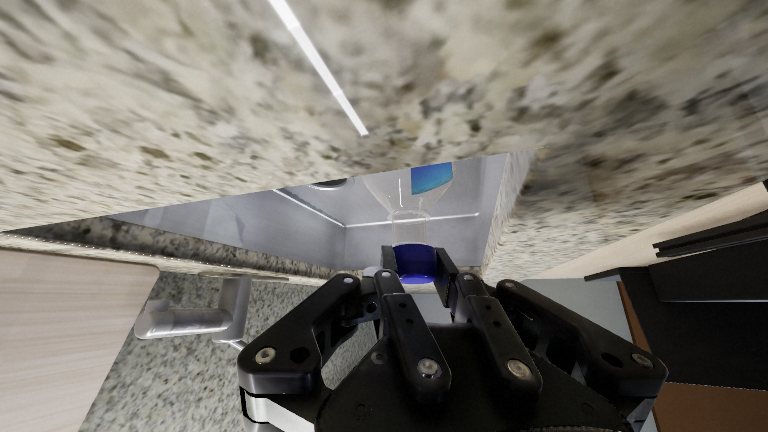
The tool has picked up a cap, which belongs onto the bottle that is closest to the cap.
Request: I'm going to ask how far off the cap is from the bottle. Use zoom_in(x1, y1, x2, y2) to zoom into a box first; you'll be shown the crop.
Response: zoom_in(360, 220, 460, 320)
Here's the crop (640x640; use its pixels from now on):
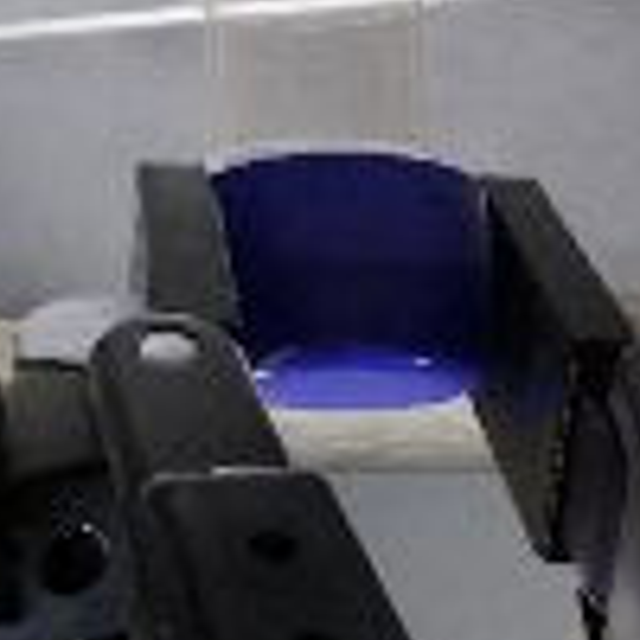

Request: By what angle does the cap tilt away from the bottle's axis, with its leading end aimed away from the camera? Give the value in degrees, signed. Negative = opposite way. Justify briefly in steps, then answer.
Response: If it were straight, the cap would be seen about 79° from end-on
It's seen about 73° from end-on
Its back end leans 79 - 73 = 6° closer to the camera, so its leading end points farther from the camera
Answer: +6

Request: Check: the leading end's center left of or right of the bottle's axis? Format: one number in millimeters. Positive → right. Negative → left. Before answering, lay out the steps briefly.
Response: Leading end at (337, 195), bottle at (316, 164)
Gap along the axis ≈ 6.2 mm
Pushed straight on, it lands at (336, 136)
Its miss has a component of 20.0 px right
Scale that way ≈ 9.3 px/mm
Offset = 20.0 / 9.3 = 2.2 mm
Answer: +2.2

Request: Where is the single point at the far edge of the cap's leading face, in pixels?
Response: (337, 234)

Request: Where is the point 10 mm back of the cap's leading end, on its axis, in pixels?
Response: (340, 292)

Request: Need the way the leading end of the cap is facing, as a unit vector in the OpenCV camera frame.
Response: [0.02, -0.91, 0.41]

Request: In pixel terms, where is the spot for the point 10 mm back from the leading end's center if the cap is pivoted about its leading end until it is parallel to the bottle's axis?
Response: (340, 293)

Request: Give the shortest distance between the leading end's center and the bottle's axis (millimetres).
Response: 13.8
